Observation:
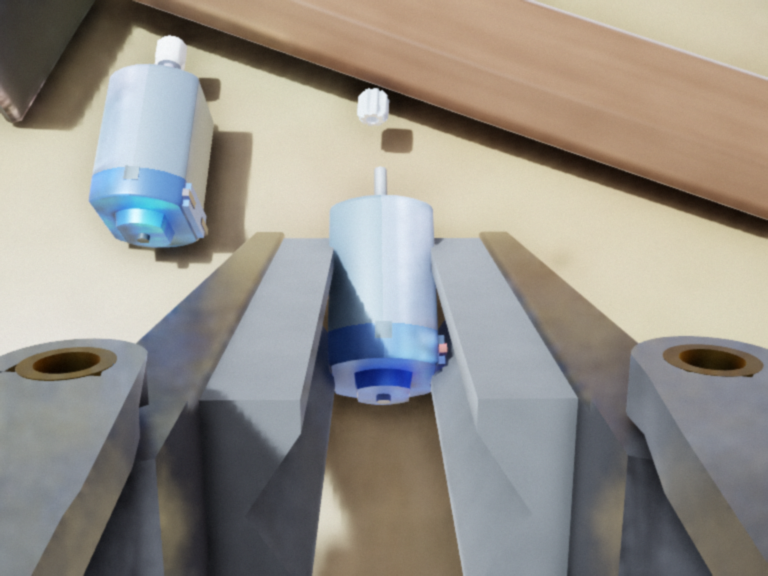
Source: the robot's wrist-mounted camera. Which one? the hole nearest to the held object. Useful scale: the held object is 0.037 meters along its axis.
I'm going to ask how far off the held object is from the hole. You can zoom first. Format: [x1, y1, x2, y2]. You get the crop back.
[140, 0, 590, 450]
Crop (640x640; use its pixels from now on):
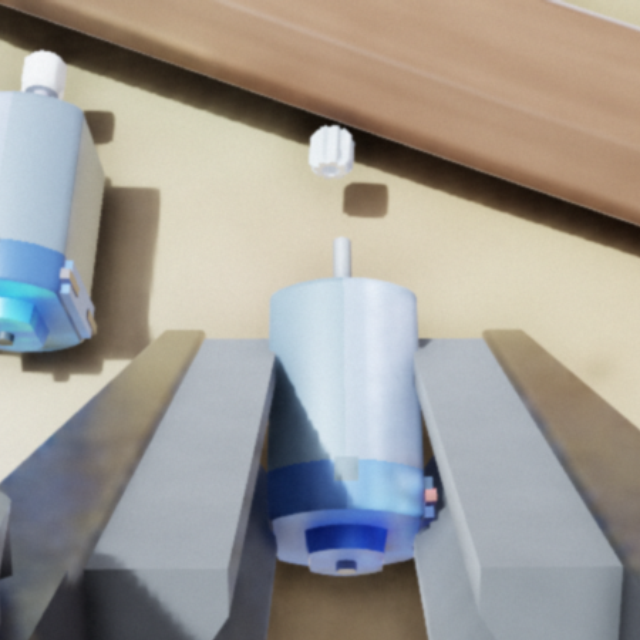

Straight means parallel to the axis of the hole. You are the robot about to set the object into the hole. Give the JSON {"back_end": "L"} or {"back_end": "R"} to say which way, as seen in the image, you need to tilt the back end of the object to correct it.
{"back_end": "L"}

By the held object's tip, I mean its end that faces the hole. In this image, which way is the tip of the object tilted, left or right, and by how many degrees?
Left, 3.6 degrees

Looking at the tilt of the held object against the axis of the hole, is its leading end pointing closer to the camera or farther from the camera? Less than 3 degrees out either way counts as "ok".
ok

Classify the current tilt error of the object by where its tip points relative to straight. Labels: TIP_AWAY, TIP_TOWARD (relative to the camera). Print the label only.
TIP_AWAY

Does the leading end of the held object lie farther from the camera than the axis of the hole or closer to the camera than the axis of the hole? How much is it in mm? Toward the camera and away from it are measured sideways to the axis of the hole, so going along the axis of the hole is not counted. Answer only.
8.7 mm closer

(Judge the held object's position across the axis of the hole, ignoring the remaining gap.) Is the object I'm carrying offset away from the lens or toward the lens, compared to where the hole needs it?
It's offset toward the lens.

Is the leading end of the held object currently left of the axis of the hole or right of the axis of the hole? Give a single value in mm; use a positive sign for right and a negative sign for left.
1.8
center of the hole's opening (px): [330, 170]
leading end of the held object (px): [341, 240]
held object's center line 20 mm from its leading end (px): [344, 410]
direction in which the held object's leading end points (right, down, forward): [-0.01, -0.92, 0.40]
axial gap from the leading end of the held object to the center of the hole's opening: 14.2 mm
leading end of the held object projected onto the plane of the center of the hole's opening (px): [348, 128]
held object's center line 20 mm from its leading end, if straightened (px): [331, 413]
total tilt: 4.2 degrees
